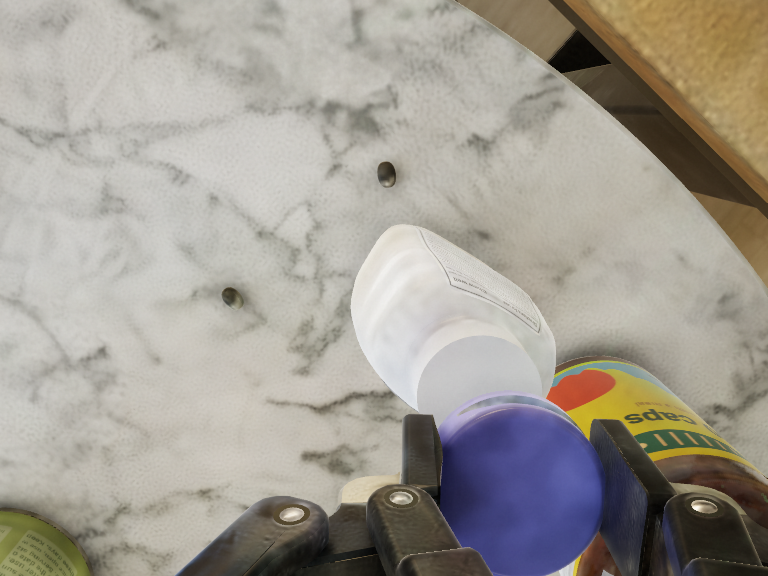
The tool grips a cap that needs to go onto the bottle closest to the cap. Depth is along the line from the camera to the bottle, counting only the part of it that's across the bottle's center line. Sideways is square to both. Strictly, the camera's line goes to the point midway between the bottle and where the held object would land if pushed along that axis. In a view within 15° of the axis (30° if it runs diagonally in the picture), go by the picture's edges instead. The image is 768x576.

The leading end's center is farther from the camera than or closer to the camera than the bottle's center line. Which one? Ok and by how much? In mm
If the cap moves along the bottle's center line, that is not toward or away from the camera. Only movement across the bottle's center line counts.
6.5 mm farther
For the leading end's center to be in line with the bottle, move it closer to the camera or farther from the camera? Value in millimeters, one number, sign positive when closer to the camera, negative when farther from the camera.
6.5
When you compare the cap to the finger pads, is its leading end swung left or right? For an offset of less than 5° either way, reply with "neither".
neither
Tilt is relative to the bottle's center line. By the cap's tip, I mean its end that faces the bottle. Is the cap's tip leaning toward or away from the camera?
It's leaning away from the camera.
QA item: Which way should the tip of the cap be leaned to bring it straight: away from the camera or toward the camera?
The tip should be leaned 7° toward the camera.
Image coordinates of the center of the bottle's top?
(479, 396)
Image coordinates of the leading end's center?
(508, 472)
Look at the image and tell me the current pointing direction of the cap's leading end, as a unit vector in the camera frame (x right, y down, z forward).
[0.01, -0.12, 0.99]
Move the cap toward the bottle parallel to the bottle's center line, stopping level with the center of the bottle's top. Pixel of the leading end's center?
(485, 417)
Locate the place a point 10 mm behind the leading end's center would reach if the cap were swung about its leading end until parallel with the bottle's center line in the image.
(517, 494)
